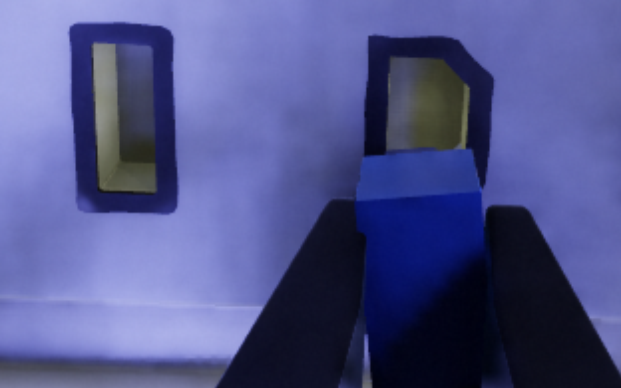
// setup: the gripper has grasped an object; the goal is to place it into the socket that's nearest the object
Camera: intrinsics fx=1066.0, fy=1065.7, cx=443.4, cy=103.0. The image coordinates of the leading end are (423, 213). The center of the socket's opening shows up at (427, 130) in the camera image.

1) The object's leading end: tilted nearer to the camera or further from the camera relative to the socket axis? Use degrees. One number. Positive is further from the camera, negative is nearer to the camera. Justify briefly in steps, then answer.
If it were straight, the object would be seen about 24° from end-on
It's seen about 18° from end-on
Its tail end leans 24 - 18 = 6° nearer to the camera, so its leading end points further from the camera
So: 6
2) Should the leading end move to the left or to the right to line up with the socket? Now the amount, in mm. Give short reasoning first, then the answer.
Leading end at (423, 213), socket at (427, 130)
Gap along the axis ≈ 5.4 mm
Pushed straight in, it lands at (423, 195)
Its miss has a component of 5.7 px to the left
Scale that way ≈ 8.02 px/mm
Offset = 5.7 / 8.02 = 0.7 mm
So: 0.7 mm right
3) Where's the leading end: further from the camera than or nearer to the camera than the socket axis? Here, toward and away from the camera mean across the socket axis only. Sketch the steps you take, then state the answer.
Leading end at (423, 213), socket at (427, 130)
Gap along the axis ≈ 5.4 mm
Pushed straight in, it lands at (423, 195)
Its miss has a component of 65.2 px further from the camera
Scale that way ≈ 7.51 px/mm
Offset = 65.2 / 7.51 = 8.7 mm
So: further
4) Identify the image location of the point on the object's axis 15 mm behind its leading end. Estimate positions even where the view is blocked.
(424, 256)
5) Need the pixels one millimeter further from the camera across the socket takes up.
7.7
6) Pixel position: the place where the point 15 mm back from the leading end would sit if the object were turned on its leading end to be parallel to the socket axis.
(424, 269)
